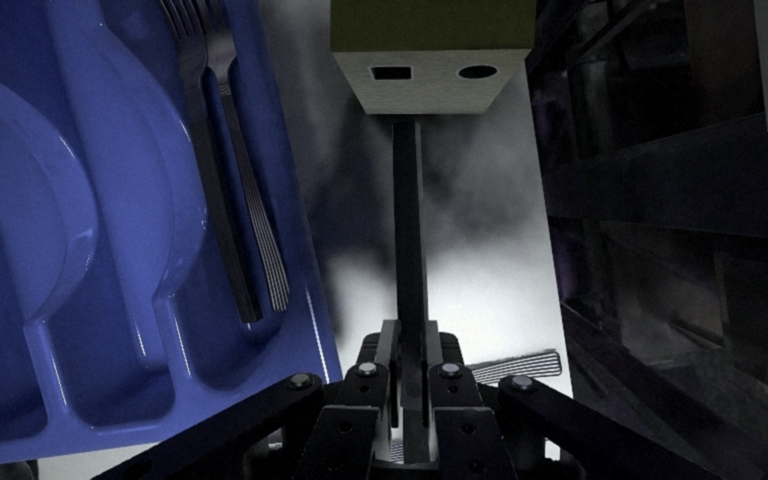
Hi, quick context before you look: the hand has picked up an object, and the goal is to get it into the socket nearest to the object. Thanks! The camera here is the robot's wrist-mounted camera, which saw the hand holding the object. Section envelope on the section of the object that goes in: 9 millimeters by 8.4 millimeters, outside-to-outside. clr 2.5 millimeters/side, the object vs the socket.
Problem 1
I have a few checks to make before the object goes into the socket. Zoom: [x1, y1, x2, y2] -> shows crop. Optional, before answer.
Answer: [310, 10, 480, 180]
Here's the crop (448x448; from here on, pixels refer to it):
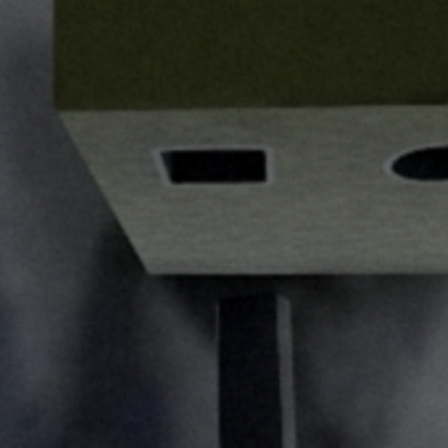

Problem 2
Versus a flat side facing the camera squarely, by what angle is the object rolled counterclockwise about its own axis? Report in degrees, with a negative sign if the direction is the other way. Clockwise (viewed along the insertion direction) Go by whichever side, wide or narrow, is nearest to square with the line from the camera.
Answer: 16

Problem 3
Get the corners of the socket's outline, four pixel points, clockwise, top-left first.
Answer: [158, 149], [265, 148], [267, 183], [170, 184]

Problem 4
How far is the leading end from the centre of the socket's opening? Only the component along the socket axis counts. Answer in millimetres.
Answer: 17.7 mm

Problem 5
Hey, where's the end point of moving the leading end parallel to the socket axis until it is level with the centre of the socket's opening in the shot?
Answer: [256, 167]

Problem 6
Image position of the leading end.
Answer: [253, 299]

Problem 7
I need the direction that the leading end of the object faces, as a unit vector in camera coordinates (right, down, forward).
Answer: [-0.05, -0.99, -0.14]

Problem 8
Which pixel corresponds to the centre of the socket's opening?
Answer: [215, 167]

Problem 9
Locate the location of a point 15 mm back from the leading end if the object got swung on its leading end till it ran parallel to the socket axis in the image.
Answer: [251, 409]

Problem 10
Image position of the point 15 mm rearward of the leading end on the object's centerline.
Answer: [257, 409]

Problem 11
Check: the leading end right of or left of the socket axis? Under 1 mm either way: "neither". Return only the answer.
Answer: right

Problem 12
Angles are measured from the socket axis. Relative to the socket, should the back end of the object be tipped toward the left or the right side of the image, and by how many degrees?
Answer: Toward the left side, 4 degrees

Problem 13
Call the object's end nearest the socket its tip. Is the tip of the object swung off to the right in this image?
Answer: No.

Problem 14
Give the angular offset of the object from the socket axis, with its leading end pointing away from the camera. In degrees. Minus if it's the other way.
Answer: -2

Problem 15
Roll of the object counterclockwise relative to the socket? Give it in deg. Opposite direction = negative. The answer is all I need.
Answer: 15
